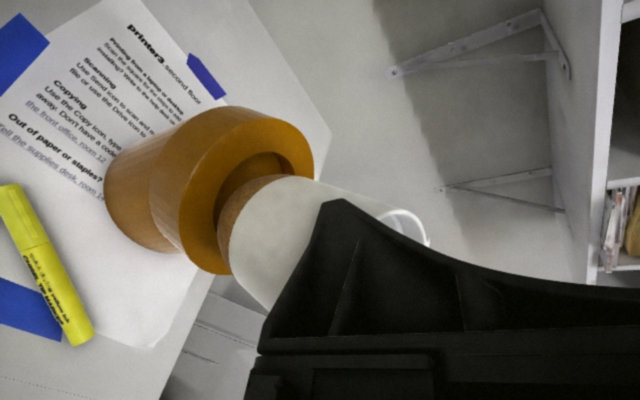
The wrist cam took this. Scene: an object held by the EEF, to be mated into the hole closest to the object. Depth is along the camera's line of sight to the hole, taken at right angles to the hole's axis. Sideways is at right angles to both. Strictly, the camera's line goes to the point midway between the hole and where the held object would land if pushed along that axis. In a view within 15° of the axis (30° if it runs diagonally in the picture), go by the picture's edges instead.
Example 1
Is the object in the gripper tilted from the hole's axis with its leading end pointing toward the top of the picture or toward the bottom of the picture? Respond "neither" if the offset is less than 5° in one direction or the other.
neither
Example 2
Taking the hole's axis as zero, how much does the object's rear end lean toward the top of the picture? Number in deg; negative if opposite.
1.1
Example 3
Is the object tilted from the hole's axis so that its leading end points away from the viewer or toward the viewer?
away
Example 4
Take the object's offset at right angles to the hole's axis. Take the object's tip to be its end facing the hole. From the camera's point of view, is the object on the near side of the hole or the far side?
The near side.
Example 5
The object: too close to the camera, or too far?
Too close
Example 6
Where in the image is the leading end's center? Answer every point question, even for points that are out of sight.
(262, 222)
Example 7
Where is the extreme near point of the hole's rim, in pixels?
(224, 179)
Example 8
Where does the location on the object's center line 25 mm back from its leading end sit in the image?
(281, 234)
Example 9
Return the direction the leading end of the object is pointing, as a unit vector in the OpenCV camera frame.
[-0.65, -0.27, 0.71]
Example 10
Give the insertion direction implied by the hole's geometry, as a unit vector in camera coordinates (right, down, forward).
[-0.75, -0.38, 0.54]
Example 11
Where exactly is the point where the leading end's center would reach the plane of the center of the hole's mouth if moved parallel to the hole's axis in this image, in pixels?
(247, 212)
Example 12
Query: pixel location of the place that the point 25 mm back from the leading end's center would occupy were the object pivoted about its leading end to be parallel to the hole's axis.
(285, 237)
